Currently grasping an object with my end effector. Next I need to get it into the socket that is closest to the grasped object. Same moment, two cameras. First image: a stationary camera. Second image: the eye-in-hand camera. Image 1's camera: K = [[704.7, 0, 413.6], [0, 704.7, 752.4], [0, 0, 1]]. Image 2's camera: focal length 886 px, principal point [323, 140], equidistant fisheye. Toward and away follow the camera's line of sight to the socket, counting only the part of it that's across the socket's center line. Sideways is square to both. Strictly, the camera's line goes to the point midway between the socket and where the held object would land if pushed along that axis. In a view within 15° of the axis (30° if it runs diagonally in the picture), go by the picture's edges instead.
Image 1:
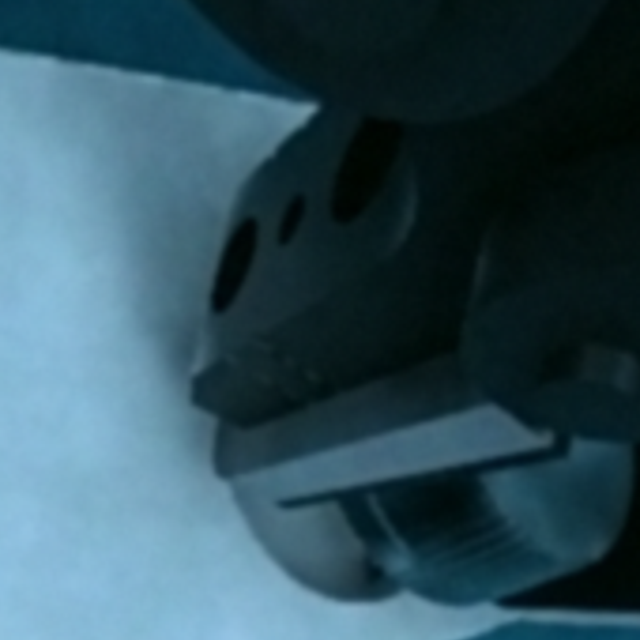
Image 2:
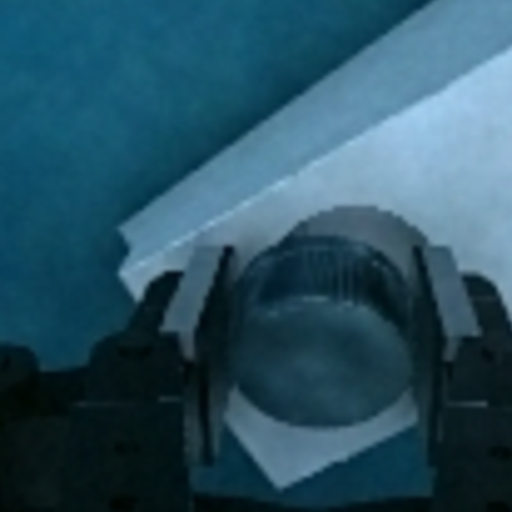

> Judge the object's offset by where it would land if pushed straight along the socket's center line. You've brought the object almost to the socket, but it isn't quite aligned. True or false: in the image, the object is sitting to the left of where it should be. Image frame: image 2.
True
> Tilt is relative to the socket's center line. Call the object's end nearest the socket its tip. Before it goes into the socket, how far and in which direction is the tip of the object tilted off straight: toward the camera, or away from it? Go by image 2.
14.3° toward the camera
